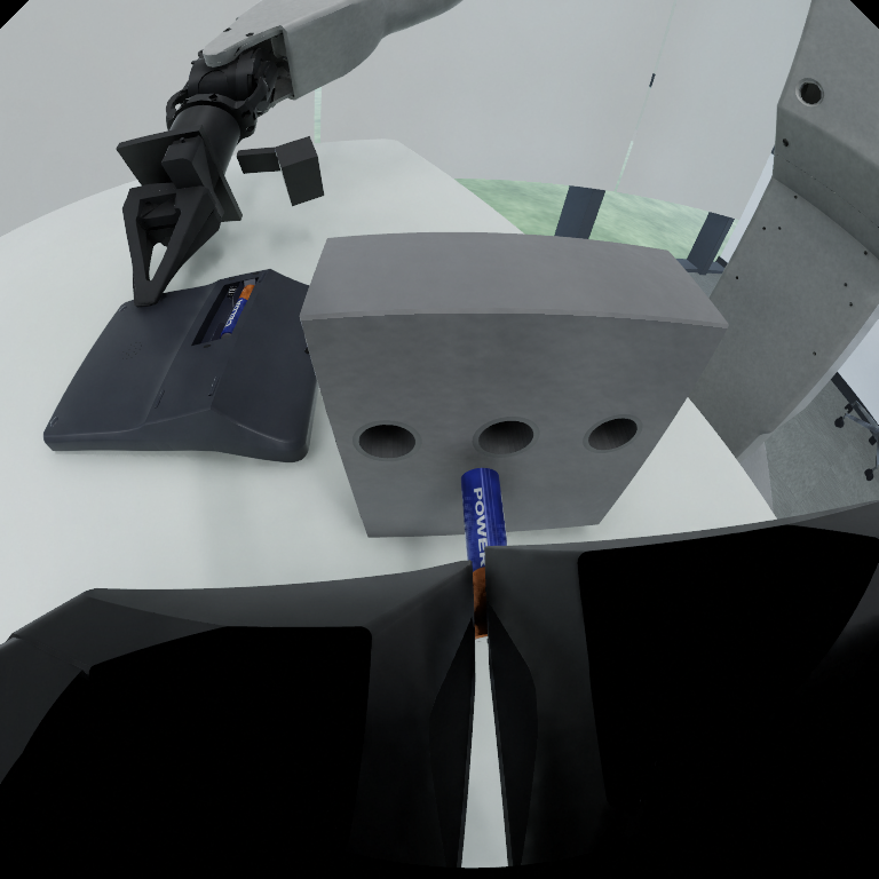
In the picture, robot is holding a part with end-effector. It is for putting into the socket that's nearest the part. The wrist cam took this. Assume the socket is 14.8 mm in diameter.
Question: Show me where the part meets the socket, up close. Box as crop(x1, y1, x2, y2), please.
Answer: crop(380, 390, 570, 580)
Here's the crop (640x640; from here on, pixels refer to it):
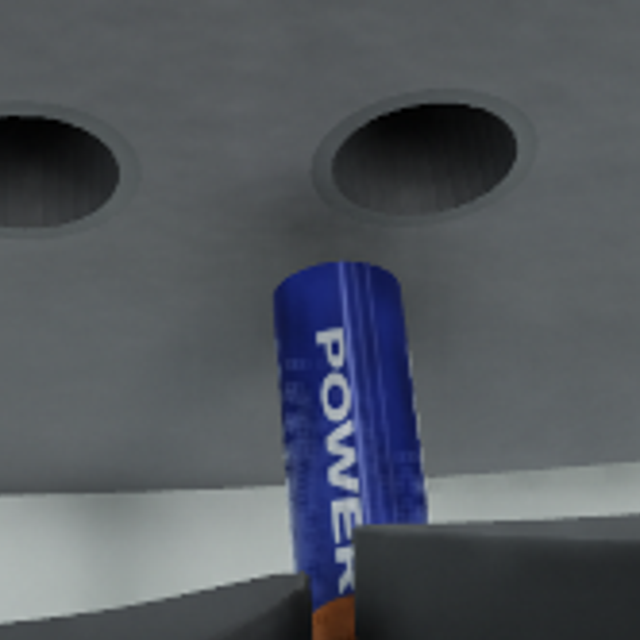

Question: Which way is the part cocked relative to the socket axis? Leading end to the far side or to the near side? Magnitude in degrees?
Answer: far side, 1 degree

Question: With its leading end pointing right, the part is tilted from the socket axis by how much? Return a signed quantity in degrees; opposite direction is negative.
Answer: 1

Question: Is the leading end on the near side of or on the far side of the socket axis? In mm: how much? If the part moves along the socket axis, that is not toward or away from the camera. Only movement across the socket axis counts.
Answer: far side, 6.5 mm

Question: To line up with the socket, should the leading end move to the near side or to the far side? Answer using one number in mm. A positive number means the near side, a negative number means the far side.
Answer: 6.5

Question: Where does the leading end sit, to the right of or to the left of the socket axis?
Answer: left

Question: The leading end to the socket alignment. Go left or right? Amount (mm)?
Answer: right, 8.4 mm
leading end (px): (335, 288)
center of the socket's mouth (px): (425, 162)
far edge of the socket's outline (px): (429, 214)
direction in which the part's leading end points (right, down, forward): [-0.04, -0.80, 0.60]
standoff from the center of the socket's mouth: 6.3 mm
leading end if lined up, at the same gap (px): (436, 228)
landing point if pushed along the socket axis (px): (328, 223)
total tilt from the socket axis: 1 degree
